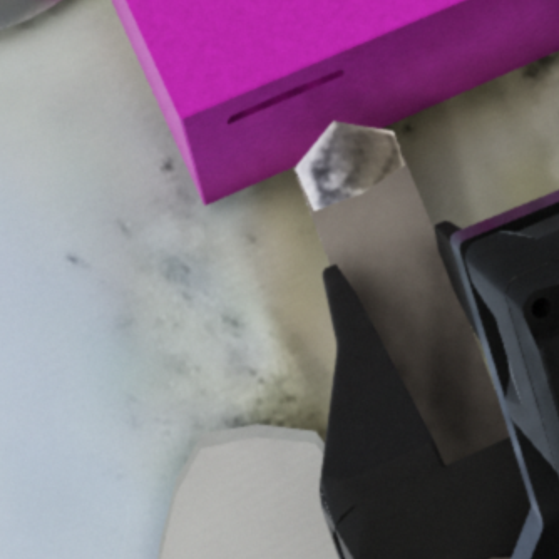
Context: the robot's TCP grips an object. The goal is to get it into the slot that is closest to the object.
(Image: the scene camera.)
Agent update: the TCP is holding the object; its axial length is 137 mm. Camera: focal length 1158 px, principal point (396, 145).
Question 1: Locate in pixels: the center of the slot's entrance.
(286, 95)
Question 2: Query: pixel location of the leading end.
(332, 121)
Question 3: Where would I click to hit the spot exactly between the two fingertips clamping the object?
(389, 262)
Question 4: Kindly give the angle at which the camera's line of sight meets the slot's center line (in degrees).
73
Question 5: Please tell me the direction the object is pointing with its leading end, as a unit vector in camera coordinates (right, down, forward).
[-0.36, -0.93, 0.00]
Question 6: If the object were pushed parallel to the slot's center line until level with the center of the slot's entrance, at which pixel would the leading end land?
(321, 99)
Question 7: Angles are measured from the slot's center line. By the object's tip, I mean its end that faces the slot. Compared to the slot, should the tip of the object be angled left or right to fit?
Left.
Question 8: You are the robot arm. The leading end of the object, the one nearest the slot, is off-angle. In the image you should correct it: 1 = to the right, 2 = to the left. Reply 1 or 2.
2
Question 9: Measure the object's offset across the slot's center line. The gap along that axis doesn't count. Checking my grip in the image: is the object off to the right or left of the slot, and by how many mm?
Right, 6.7 mm
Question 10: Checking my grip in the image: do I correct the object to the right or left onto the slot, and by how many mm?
Left, 6.7 mm
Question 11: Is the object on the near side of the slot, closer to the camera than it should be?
No
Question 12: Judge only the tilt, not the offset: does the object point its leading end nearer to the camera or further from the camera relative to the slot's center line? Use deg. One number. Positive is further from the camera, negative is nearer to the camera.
-13
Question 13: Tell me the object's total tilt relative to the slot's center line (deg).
13
